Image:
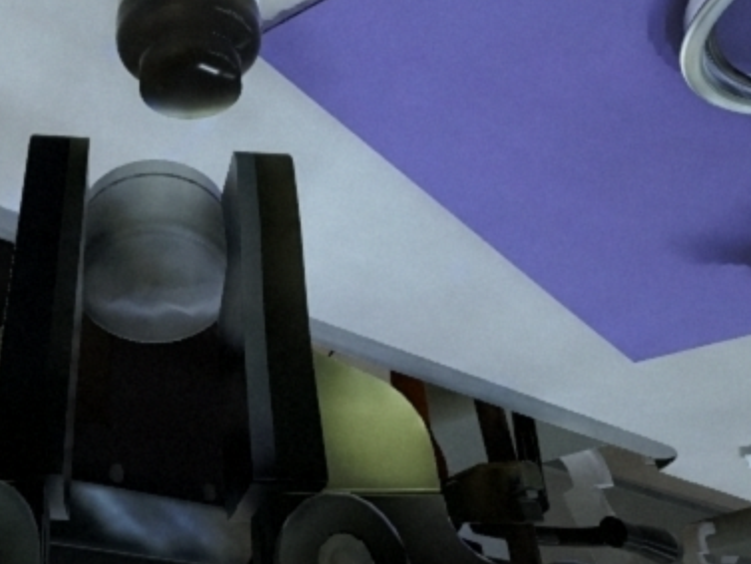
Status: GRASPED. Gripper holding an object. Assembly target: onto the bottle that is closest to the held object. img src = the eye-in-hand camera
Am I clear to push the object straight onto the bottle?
Not yet. Swing the object's rear end 21 degrees further from the camera, pivoting on its leading end. Move the object 5.8 mm to the right and 4.8 mm nearer to the camera. Then slide it straight on.
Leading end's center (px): (154, 218)
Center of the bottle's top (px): (190, 89)
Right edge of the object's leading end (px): (228, 216)
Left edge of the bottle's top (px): (138, 90)
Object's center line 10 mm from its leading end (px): (154, 268)
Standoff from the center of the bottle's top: 19.4 mm
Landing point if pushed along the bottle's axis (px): (154, 108)
